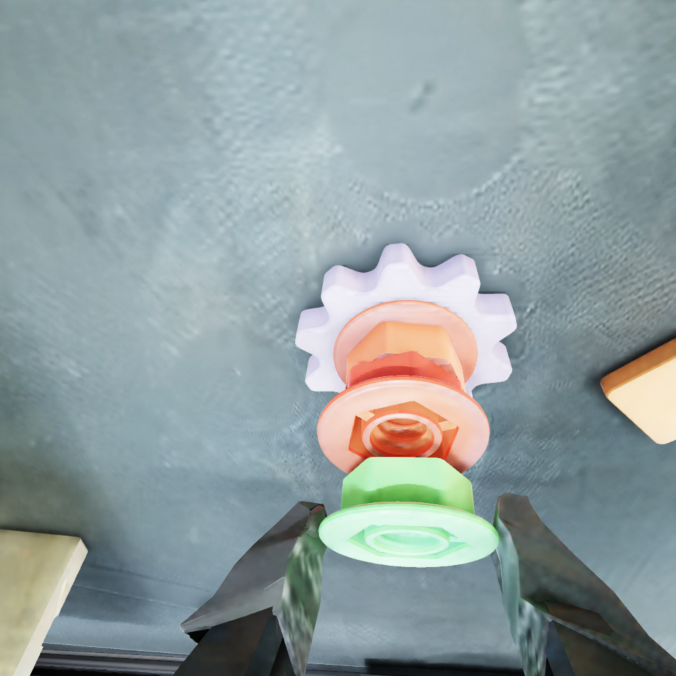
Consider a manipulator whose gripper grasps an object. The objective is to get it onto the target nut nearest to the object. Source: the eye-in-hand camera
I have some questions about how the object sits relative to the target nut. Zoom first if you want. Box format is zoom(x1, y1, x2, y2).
zoom(290, 310, 600, 620)
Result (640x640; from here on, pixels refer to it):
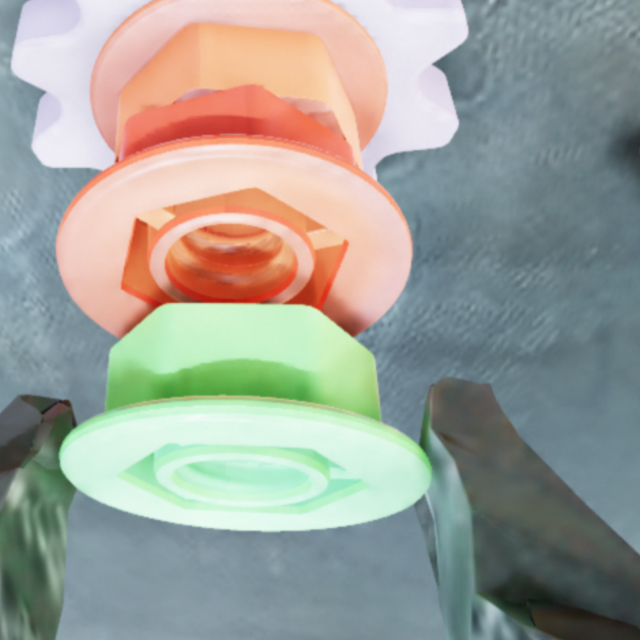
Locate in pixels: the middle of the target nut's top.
[231, 271]
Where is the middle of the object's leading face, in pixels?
[239, 354]
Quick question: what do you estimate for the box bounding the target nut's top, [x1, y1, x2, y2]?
[57, 148, 413, 370]
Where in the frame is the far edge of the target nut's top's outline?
[234, 370]
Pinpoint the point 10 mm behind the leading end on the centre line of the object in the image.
[240, 454]
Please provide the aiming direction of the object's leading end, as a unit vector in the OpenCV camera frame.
[0.08, -0.78, 0.63]
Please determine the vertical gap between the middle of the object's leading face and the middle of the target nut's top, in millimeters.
3.3
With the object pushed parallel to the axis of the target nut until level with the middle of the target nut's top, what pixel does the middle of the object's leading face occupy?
[238, 326]
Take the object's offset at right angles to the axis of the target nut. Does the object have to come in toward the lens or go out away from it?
in
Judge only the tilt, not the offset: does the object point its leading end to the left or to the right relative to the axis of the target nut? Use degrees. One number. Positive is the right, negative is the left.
1
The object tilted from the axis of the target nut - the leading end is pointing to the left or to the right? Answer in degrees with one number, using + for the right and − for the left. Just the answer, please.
1
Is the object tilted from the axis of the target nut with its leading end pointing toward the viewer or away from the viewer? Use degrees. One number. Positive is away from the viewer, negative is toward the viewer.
-10
